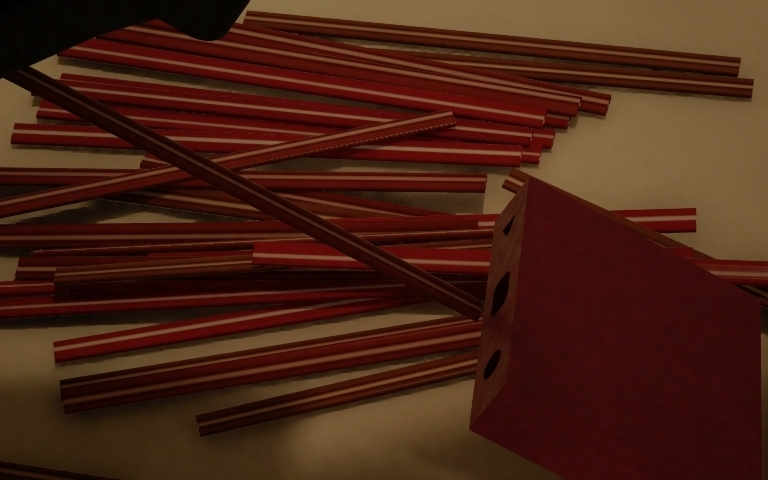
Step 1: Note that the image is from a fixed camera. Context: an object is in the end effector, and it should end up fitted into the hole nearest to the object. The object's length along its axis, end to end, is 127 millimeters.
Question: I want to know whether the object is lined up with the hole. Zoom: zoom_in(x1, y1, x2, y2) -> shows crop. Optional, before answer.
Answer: zoom_in(350, 240, 530, 420)
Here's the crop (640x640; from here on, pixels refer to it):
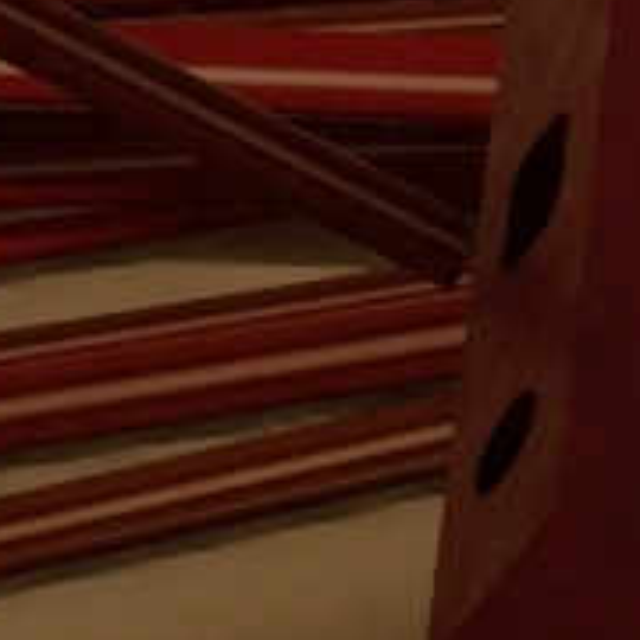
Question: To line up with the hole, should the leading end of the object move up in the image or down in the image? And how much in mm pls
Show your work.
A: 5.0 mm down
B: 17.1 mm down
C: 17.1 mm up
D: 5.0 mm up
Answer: Leading end at [458, 253], hole at [535, 190]
Gap along the axis ≈ 1.9 mm
Pushed straight in, it lands at [488, 269]
Its miss has a component of 91.4 px down in the image
Scale that way ≈ 18.16 px/mm
Offset = 91.4 / 18.16 = 5.0 mm
So: D
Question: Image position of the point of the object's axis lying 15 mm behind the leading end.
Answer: [224, 132]
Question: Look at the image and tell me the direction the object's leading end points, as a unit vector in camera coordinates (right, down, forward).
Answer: [0.86, 0.45, 0.23]
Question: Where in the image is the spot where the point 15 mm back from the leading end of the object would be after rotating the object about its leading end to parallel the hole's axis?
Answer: [223, 131]
